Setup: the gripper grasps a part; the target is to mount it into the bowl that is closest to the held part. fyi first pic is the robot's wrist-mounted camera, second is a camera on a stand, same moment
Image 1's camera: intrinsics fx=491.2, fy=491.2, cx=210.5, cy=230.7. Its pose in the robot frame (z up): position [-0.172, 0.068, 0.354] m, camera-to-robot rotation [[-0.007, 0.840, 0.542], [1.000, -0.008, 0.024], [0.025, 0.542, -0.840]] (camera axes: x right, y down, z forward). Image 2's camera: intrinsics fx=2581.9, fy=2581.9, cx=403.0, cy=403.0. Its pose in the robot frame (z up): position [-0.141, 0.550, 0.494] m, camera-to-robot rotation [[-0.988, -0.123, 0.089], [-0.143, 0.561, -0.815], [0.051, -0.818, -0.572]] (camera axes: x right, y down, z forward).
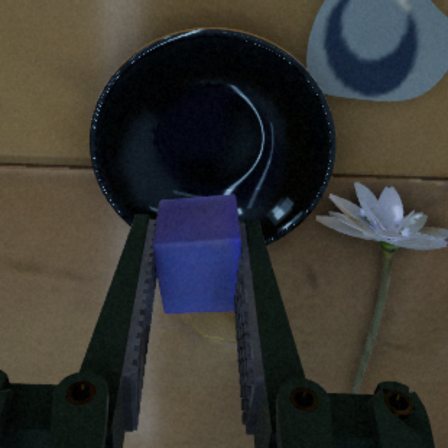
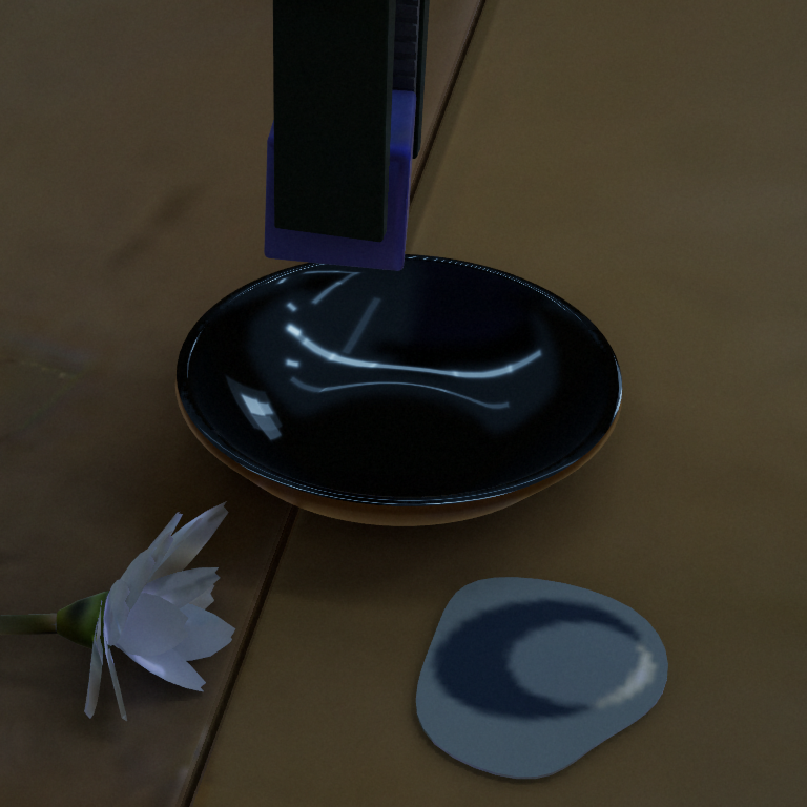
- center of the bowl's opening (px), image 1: (213, 158)
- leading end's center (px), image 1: (199, 230)
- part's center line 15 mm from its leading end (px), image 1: (199, 253)
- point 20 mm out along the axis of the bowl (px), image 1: (215, 181)
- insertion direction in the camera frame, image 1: [-0.02, -0.54, 0.84]
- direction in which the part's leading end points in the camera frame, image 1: [-0.01, -0.54, 0.84]
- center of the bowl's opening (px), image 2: (400, 368)
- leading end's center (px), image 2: (340, 234)
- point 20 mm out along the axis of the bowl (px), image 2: (404, 293)
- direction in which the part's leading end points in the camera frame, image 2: [-0.05, 0.82, 0.56]
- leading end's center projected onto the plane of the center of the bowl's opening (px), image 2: (335, 345)
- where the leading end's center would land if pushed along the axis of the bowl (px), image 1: (199, 192)
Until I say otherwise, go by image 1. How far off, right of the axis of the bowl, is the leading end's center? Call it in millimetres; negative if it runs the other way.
-7
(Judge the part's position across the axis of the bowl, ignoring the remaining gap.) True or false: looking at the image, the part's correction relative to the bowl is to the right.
True
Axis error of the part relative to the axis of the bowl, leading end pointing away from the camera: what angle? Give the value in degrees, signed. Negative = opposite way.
0
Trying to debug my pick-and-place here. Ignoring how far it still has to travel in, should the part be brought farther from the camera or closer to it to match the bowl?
Closer
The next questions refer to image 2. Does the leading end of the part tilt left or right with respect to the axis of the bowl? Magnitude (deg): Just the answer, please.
0°
